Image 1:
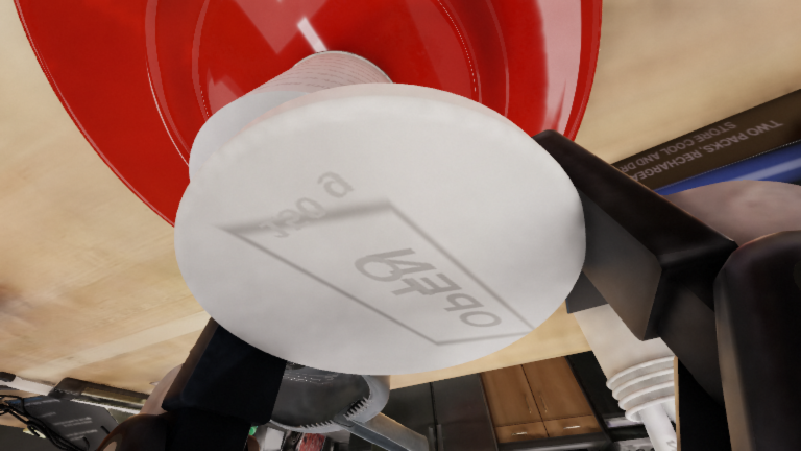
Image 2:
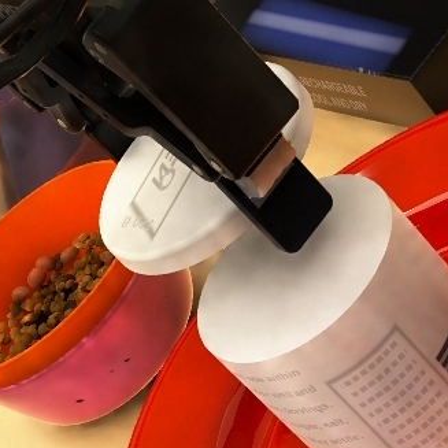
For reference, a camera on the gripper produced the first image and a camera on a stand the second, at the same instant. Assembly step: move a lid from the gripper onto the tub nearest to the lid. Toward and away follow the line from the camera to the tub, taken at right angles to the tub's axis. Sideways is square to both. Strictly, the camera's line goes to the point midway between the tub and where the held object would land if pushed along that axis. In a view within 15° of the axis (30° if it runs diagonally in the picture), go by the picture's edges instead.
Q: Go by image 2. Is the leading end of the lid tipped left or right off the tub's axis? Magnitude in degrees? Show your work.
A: Leading end at (210, 174)
10 mm back along its center line: (191, 154)
If it were straight, that would be at (191, 153)
The difference has a component of 0.5 px left
At about 3.23 px/mm, that's 0.5 / 3.23 = 0.2 mm
Its back end leans asin(0.2 / 10) = 1° that way, so its leading end points right
=> Right, 1°
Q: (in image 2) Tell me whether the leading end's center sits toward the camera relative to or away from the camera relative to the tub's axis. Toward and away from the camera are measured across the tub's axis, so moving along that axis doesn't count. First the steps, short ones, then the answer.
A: Image 2: leading end at (210, 174), tub at (290, 265)
Image 1: leading end at (387, 270), tub at (315, 212)
Let g be the gap along the axis, d the offset away from image 2's camera, and s the offset to the right in image 2
s ≈ 1.6 mm
In image 2 it looks 38.1 mm out along the axis: 0.84 g + 0.55 d = 38.1
In image 1 it looks 7.6 mm out along the axis: 0.63 g - 0.49 d + 0.6 s = 7.6
Solving: g = 29.4 mm, d = 24.3 mm
=> Away
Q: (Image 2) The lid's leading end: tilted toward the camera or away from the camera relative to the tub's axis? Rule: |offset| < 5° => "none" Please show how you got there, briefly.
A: If it were straight, the lid would be seen about 61° from end-on
It's seen about 61° from end-on
Its back end leans 61 - 61 = 0°
=> none
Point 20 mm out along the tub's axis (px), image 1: (299, 255)
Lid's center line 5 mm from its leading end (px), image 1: (387, 287)
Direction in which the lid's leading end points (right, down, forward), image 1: [-0.03, -0.63, 0.78]
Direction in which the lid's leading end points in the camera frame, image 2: [0.64, 0.58, 0.50]
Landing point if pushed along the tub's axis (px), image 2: (265, 232)
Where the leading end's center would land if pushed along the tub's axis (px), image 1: (387, 201)
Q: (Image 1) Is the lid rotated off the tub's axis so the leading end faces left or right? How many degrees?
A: Right, 1°
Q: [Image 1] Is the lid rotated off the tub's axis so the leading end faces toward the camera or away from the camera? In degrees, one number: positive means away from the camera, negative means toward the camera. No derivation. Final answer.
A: 0
